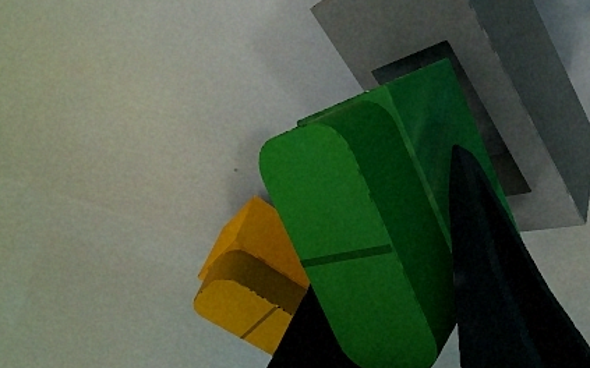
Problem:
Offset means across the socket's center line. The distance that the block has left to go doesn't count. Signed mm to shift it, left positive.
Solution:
2.3 mm
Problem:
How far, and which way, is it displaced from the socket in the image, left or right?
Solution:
2.3 mm right
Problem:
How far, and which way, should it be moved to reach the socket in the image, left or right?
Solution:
2.3 mm left
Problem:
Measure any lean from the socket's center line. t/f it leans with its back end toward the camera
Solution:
true
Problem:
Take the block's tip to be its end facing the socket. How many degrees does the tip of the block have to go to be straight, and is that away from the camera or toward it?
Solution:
14°, toward the camera
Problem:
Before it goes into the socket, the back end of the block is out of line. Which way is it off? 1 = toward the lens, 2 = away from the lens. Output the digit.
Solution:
1
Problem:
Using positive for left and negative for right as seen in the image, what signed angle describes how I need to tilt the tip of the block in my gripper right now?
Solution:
11°
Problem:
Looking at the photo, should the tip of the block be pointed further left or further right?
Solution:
It should be pointed further left.
